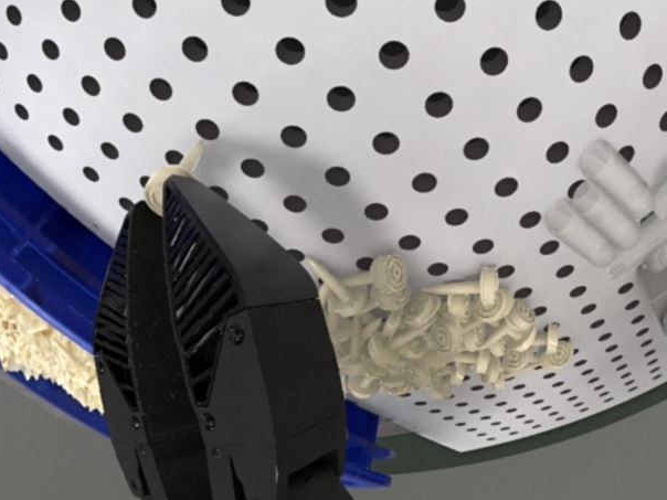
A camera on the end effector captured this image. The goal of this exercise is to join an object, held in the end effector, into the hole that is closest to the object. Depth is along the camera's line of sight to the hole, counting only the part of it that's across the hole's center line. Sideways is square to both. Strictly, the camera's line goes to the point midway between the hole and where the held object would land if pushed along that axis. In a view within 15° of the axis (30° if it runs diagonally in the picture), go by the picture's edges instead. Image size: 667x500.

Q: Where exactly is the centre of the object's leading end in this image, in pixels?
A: [203, 138]

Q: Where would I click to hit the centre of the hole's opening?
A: [207, 129]

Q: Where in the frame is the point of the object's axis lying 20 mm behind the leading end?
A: [185, 168]

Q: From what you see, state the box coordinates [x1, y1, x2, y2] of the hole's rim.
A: [195, 118, 219, 140]

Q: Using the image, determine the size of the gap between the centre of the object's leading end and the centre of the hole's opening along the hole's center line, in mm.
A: 2.8 mm

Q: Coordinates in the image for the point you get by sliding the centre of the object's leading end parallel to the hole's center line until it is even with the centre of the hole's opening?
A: [205, 134]

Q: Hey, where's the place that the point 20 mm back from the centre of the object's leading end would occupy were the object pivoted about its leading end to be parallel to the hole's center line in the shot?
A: [183, 169]

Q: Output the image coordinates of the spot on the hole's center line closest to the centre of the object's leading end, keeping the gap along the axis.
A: [204, 133]

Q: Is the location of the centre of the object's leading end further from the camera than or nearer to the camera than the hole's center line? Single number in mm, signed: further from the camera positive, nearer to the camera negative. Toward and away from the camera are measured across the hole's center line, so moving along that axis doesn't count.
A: 2.7

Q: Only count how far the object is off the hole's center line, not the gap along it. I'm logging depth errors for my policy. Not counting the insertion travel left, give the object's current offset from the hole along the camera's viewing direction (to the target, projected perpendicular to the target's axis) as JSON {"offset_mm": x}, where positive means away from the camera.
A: {"offset_mm": 2.7}

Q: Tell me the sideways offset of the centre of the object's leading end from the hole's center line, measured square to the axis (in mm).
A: 2.7 mm
